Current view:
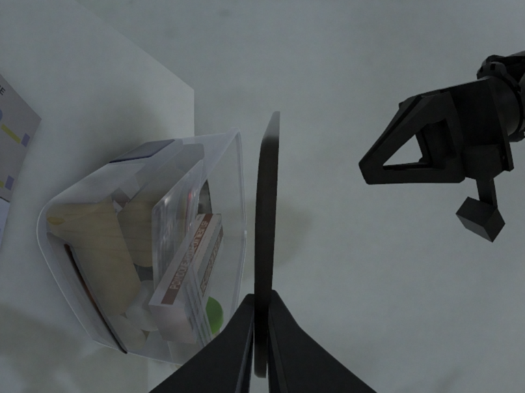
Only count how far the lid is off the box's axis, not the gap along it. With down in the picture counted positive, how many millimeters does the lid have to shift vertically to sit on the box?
10.5 mm

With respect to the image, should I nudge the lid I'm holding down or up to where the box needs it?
down

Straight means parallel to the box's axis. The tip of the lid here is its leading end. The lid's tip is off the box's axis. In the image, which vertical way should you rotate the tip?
Down
